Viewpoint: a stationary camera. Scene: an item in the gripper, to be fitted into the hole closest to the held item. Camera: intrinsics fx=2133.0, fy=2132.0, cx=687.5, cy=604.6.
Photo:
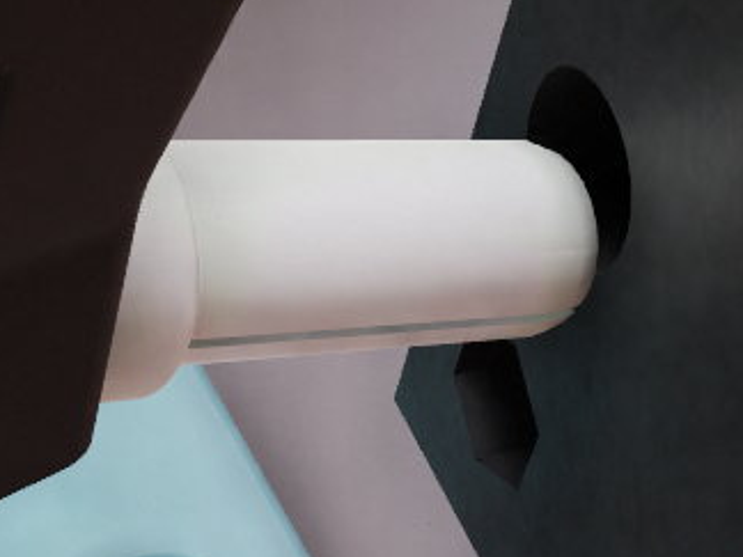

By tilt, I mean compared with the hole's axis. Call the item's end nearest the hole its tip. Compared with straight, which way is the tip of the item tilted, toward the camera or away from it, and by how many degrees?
Away from the camera, 12°

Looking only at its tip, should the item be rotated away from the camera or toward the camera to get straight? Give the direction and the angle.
Toward the camera, 12°

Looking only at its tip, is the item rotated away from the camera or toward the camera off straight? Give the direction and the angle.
Away from the camera, 12°

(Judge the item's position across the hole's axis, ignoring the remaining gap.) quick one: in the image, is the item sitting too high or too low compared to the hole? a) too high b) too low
b

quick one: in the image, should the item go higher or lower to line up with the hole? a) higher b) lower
a

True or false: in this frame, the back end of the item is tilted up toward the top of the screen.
True
